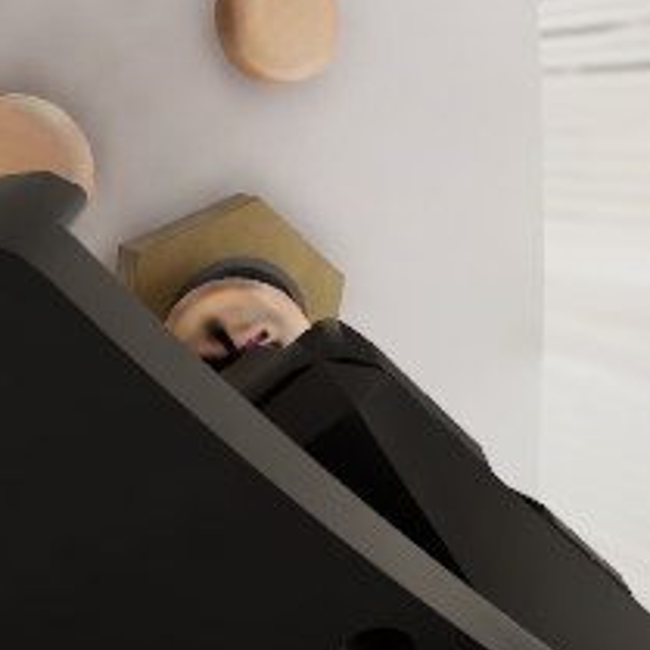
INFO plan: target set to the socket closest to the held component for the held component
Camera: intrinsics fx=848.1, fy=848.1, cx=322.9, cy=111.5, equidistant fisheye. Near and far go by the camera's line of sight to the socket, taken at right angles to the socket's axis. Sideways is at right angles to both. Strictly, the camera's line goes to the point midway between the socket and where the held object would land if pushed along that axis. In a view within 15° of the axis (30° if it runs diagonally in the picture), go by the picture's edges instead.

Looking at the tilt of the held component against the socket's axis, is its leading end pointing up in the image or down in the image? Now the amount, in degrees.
7° up

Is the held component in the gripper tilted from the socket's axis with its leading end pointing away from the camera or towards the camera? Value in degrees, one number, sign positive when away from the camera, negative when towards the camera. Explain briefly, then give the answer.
Leading end at (231, 345)
10 mm back along its center line: (242, 359)
If it were straight, that would be at (258, 358)
The difference has a component of 12.9 px towards the camera
At about 4.81 px/mm, that's 12.9 / 4.81 = 2.7 mm
Its rear end leans asin(2.7 / 10) = 16° that way, so its leading end points away from the camera
=> 16

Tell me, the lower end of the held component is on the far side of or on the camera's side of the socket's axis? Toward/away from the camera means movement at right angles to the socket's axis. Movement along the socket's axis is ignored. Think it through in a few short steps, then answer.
Leading end at (231, 345), socket at (238, 334)
Gap along the axis ≈ 10.5 mm
Pushed straight in, it lands at (206, 333)
Its miss has a component of 29.4 px towards the camera
Scale that way ≈ 4.35 px/mm
Offset = 29.4 / 4.35 = 6.8 mm
=> Camera's side

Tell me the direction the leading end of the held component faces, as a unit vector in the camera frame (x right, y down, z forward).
[-0.29, 0.03, 0.96]

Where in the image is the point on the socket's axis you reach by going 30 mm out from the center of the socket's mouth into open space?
(322, 371)
